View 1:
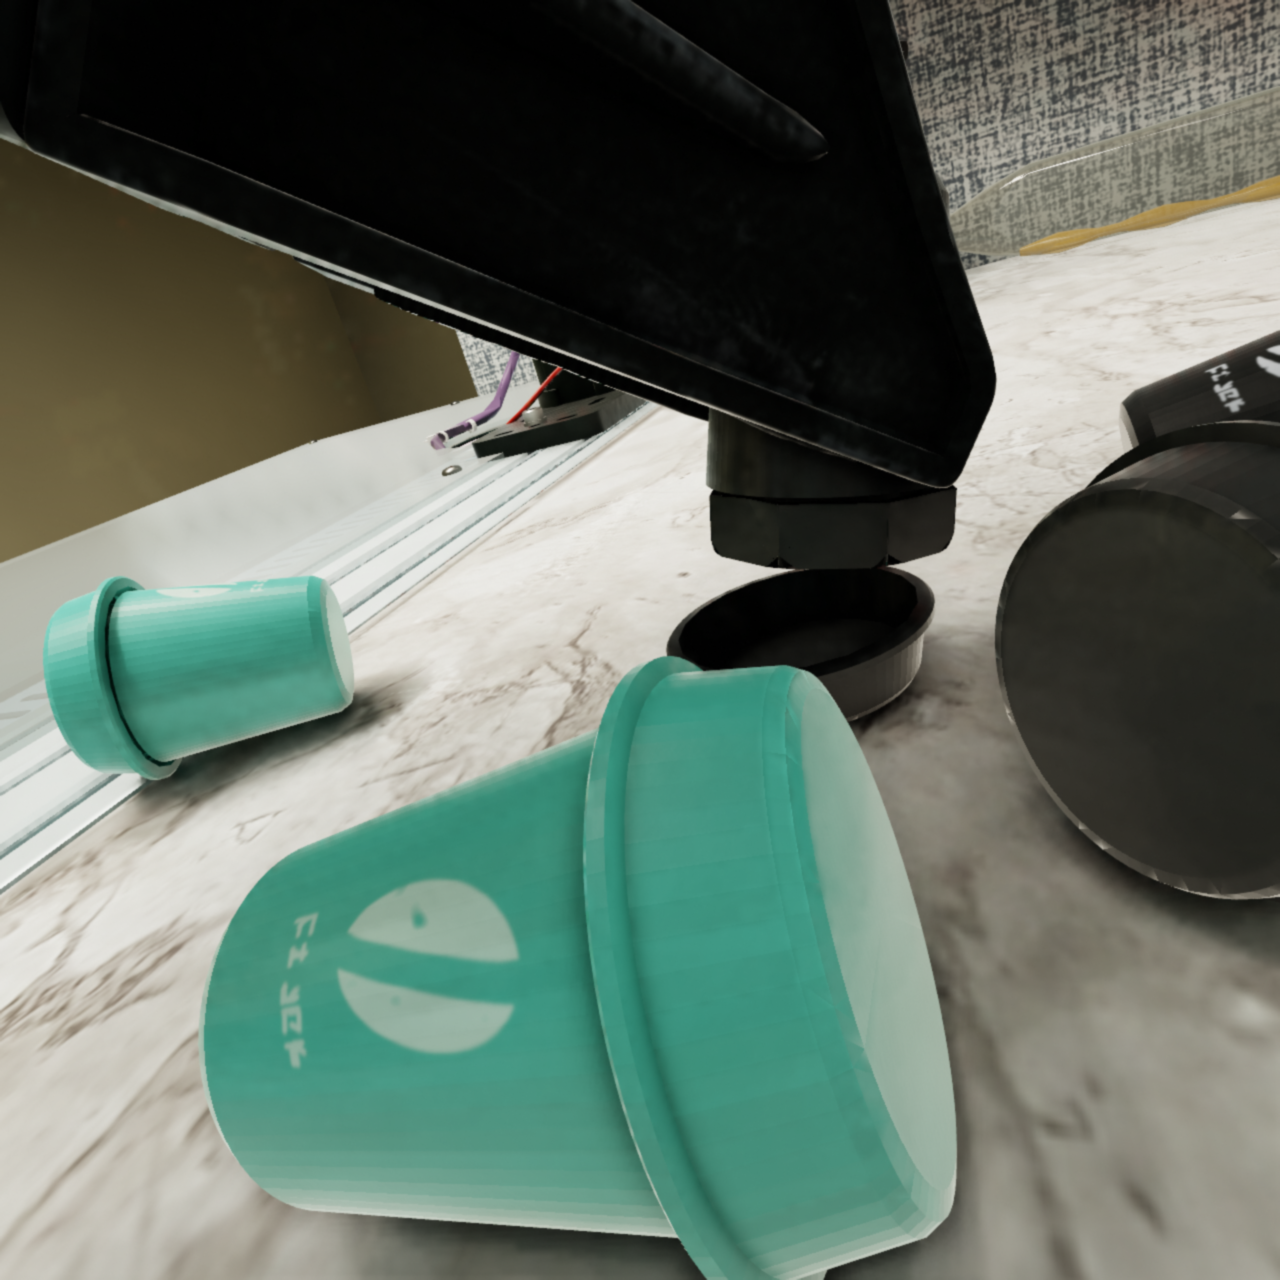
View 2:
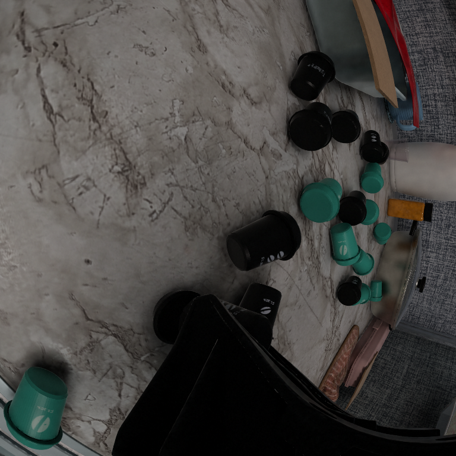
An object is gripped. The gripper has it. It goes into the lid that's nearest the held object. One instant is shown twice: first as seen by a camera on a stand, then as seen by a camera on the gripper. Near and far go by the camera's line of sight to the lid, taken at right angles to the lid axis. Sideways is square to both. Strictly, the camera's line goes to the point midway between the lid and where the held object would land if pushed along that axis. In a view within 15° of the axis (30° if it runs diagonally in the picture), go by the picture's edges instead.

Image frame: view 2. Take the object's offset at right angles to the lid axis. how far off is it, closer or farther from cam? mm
farther, 2.1 mm
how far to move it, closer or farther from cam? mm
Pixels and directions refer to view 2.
closer, 2.1 mm
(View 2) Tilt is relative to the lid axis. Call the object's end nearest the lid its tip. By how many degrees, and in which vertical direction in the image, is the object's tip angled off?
12° down
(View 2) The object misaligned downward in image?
No
